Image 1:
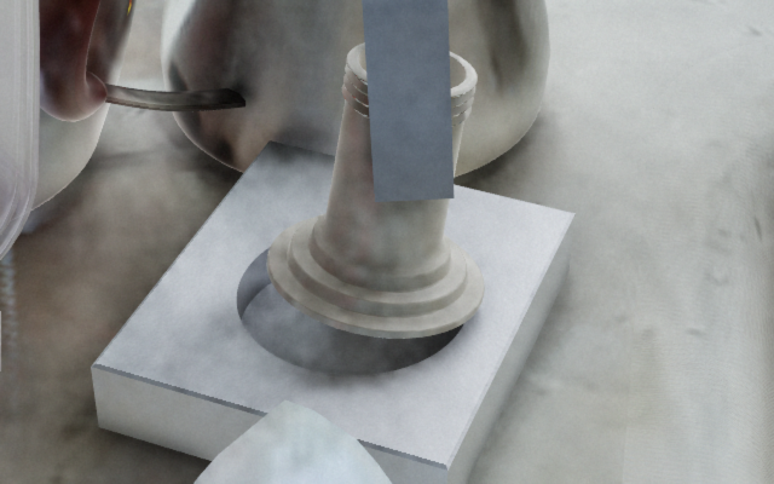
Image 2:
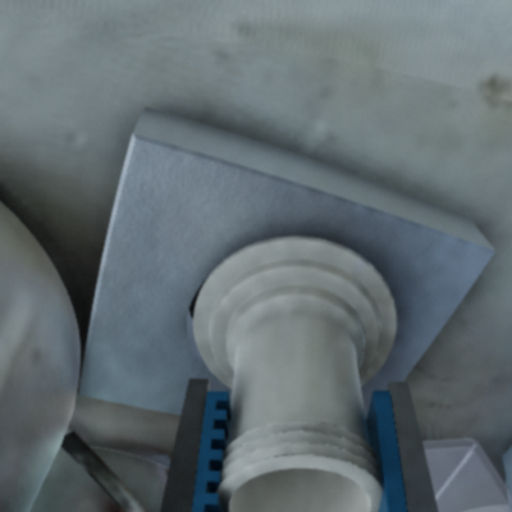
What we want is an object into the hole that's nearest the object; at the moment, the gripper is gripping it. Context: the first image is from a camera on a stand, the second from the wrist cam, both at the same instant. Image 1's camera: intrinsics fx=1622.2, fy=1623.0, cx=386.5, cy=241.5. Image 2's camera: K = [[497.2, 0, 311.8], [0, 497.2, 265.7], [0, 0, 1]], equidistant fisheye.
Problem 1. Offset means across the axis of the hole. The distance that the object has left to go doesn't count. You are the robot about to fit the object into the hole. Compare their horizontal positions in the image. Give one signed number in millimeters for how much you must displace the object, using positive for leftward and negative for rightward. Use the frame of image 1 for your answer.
+5.1 mm

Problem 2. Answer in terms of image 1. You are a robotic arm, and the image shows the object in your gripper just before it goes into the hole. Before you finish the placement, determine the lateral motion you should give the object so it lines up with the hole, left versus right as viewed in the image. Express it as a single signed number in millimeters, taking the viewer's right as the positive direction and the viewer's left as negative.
-5.1 mm

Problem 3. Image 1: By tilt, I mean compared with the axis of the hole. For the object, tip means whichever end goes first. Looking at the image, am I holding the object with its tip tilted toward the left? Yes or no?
Yes

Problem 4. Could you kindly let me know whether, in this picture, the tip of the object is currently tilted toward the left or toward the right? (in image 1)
The tip is tilted toward the left.

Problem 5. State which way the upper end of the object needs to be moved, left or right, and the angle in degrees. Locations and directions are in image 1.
Left, 8 degrees

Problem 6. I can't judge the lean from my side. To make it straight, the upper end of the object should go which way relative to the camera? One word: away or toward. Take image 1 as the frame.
toward

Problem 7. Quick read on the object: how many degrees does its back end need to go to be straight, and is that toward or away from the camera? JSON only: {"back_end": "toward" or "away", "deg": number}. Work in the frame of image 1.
{"back_end": "toward", "deg": 7}
